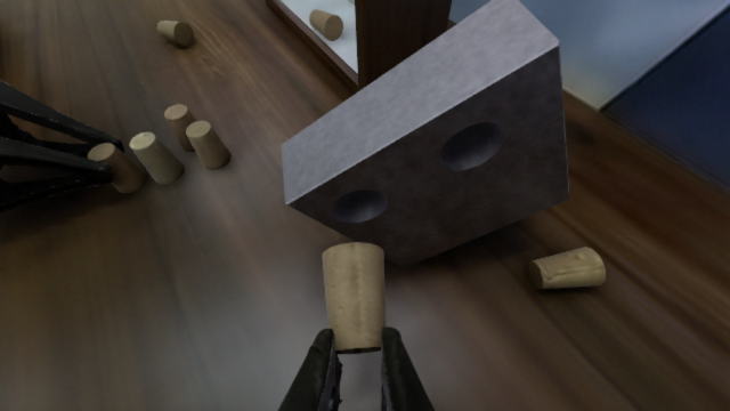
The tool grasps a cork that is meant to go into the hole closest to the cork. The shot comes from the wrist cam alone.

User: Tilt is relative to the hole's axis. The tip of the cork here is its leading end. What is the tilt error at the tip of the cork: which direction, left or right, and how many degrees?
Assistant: Right, 7°
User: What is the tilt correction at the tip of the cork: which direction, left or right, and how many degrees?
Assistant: Left, 7°
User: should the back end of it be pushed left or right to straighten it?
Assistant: right
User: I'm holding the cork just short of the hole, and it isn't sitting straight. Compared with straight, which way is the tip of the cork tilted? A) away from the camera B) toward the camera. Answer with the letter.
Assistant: B
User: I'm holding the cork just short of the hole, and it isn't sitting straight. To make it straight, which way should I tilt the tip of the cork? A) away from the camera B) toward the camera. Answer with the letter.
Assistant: A
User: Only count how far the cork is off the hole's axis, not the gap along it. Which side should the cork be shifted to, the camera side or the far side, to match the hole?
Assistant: The far side, 2.0 mm.
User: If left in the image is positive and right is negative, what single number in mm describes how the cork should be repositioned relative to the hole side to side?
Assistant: -5.8 mm
